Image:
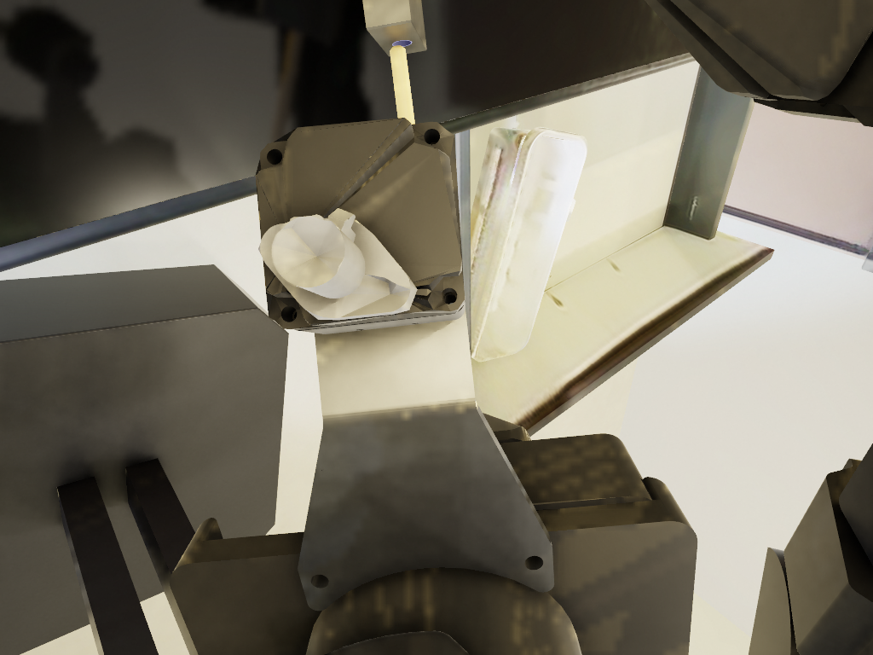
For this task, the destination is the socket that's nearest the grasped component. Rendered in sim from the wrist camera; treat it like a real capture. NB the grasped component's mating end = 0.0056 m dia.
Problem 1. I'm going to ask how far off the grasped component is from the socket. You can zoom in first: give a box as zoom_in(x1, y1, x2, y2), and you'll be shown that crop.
zoom_in(340, 20, 440, 120)
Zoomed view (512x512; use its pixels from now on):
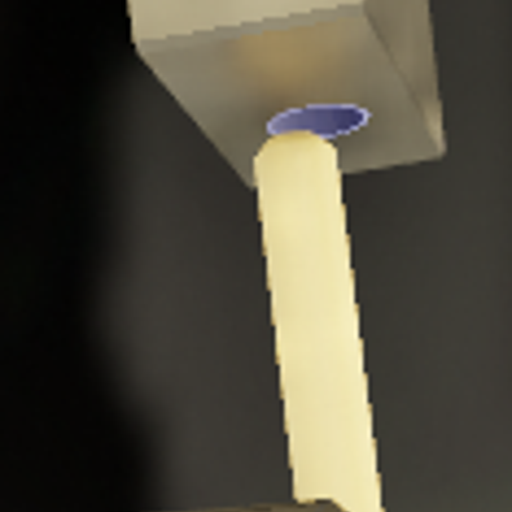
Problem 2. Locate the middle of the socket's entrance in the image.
(317, 122)
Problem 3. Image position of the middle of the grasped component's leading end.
(292, 139)
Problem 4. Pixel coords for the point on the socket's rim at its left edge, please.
(270, 127)
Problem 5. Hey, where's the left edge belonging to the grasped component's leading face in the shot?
(252, 144)
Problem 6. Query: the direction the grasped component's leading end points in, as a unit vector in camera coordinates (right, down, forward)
[-0.12, -0.97, -0.20]
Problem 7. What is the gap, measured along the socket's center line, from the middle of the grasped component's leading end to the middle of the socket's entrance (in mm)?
1.9
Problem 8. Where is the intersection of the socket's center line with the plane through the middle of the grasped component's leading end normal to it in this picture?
(321, 151)
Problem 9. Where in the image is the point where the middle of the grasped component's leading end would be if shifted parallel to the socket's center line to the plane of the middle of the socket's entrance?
(289, 109)
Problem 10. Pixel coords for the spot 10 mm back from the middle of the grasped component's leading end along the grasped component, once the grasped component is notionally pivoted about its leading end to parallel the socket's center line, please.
(312, 299)
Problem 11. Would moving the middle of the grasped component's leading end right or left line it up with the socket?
right
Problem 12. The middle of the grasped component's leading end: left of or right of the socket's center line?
left
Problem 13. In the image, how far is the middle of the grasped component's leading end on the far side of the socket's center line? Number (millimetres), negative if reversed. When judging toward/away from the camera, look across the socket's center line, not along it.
-3.3
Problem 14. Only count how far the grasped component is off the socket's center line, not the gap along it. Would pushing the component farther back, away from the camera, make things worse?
No
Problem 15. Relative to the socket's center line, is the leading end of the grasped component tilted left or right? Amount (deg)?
0.2° left
